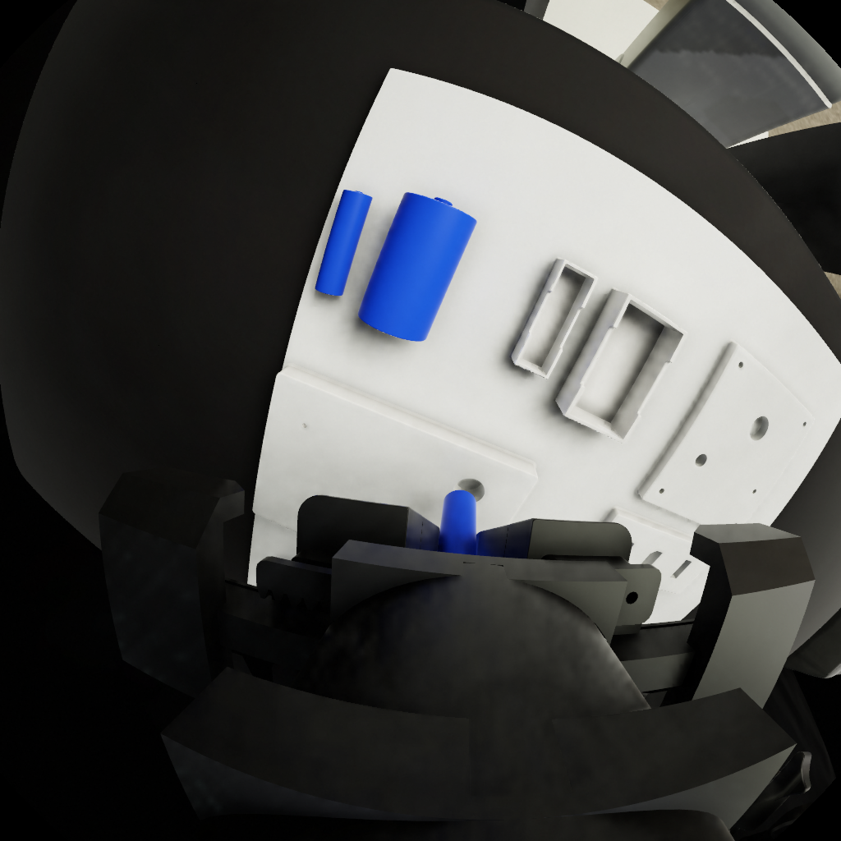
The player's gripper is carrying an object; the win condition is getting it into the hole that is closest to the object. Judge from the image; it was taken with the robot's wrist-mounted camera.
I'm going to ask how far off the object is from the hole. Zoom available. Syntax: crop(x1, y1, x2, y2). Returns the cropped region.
crop(350, 390, 530, 570)
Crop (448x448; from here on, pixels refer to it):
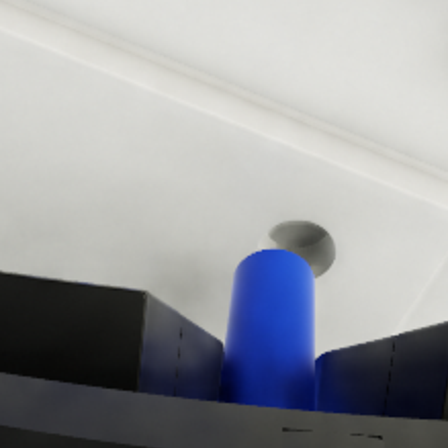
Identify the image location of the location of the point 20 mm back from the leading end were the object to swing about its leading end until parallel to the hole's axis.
(271, 348)
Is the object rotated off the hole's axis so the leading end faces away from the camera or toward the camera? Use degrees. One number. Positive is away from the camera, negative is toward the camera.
2.4
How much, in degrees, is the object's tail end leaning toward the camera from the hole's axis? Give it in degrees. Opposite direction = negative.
2.4
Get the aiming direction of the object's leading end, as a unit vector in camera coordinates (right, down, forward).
[0.12, -0.38, 0.92]
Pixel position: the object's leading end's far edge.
(273, 314)
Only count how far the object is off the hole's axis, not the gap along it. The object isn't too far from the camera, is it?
No, it isn't.
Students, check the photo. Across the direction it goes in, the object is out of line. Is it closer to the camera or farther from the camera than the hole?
Closer
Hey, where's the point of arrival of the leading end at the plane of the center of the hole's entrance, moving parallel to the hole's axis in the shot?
(275, 219)
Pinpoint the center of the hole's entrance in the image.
(296, 252)
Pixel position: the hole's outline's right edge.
(335, 252)
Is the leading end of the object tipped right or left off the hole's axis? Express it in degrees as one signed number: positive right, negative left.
0.8
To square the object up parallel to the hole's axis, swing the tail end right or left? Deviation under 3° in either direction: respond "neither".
neither
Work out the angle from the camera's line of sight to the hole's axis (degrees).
35.7
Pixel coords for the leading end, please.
(273, 281)
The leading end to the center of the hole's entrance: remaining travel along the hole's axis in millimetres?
21.8 mm
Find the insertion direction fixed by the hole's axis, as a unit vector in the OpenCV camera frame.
[0.11, -0.42, 0.90]
